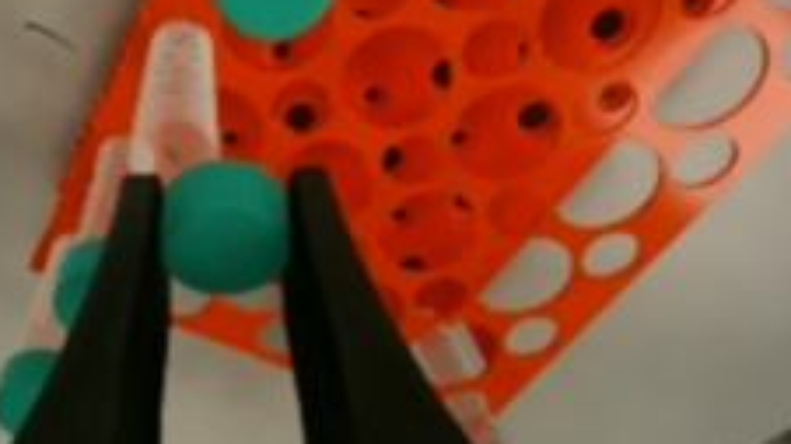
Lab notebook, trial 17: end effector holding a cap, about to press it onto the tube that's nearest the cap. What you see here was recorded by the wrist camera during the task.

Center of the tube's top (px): (173, 159)
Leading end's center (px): (223, 209)
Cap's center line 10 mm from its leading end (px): (225, 251)
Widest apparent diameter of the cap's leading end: 128 px
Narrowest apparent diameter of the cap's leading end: 96 px
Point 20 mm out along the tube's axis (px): (169, 217)
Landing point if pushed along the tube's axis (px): (220, 168)
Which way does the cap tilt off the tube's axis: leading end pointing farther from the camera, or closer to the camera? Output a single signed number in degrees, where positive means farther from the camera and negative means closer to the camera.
-10
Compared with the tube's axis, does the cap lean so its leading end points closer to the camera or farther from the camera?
Closer
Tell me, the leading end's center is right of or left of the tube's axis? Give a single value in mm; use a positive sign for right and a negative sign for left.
8.7
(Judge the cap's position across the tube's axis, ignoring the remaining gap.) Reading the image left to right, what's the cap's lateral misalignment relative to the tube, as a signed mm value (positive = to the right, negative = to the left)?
+8.7 mm
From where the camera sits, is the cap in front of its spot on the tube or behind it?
behind
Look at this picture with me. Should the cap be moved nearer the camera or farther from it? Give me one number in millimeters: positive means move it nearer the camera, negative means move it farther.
+1.9 mm
